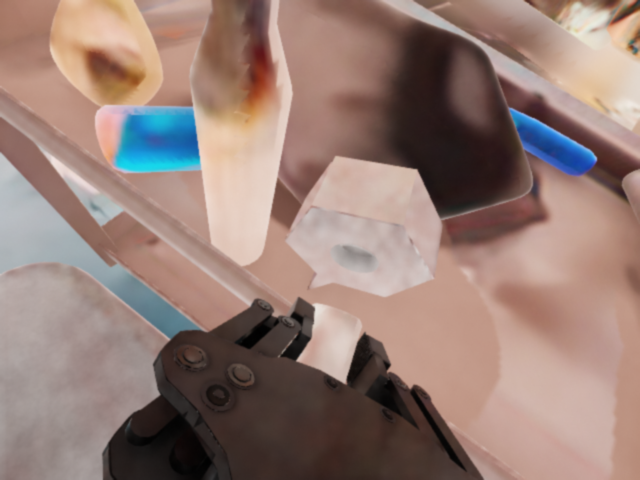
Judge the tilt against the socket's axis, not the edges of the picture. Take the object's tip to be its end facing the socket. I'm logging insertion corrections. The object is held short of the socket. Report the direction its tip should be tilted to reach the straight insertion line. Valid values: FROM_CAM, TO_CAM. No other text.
FROM_CAM
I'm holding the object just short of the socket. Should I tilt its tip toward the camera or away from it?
Away from the camera.
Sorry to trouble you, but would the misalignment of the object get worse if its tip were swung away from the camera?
No
